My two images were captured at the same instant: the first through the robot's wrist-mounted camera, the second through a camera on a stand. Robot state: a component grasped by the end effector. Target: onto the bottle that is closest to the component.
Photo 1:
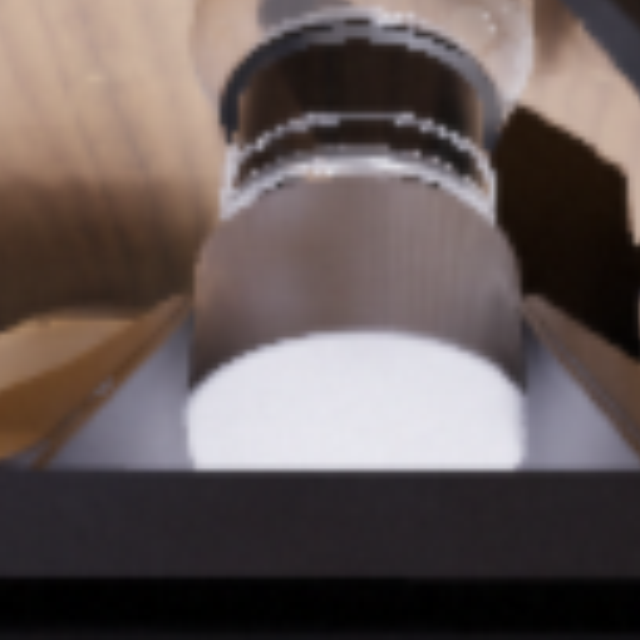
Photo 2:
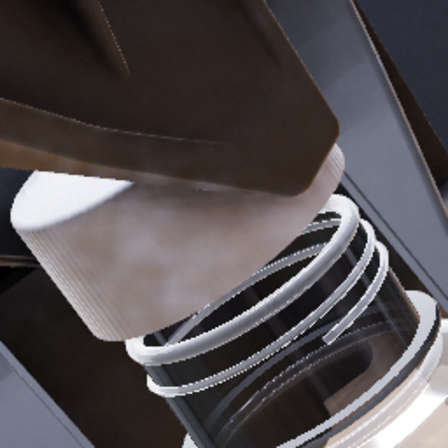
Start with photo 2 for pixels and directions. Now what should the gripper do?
Swing the component's rear end 3° to the right, pivoting on its leading end. Move the component 1 mm nearer to the camera. Then push it straight on.
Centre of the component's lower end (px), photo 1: (364, 276)
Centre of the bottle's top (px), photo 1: (358, 243)
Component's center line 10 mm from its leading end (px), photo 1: (364, 362)
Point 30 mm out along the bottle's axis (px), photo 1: (354, 530)
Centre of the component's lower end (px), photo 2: (217, 245)
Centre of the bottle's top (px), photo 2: (236, 270)
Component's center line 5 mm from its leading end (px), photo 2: (194, 213)
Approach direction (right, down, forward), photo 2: [0.52, 0.80, 0.30]
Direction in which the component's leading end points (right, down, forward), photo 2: [0.56, 0.76, 0.32]
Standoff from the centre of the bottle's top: 4 mm
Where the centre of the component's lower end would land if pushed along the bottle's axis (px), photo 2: (234, 270)
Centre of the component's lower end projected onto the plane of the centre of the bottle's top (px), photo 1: (364, 245)
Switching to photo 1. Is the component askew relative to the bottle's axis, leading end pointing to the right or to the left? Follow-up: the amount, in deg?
1° left
